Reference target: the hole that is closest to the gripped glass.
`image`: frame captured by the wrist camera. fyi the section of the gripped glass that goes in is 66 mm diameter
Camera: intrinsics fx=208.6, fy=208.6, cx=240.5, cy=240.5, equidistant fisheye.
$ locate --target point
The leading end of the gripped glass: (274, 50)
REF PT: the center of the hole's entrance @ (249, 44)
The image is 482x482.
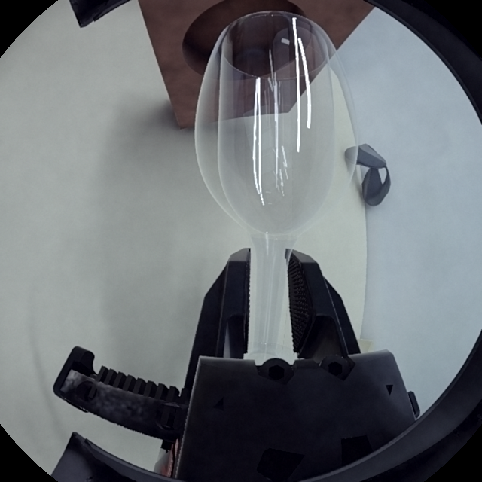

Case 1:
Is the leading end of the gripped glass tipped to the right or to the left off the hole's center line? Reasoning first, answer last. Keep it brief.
Leading end at (274, 50)
50 mm back along its center line: (276, 132)
If it were straight, that would be at (306, 131)
The difference has a component of 28.5 px to the left
At about 2.24 px/mm, that's 28.5 / 2.24 = 12.7 mm
Its back end leans asin(12.7 / 50) = 15° that way, so its leading end points to the right
Answer: right
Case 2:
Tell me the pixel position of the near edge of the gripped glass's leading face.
(260, 10)
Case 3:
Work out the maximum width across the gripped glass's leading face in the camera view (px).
115 px
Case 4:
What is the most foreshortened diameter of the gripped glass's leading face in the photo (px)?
70 px
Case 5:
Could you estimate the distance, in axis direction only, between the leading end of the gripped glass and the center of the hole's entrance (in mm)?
8.5 mm
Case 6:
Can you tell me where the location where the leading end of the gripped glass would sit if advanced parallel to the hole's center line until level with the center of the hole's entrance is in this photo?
(270, 40)
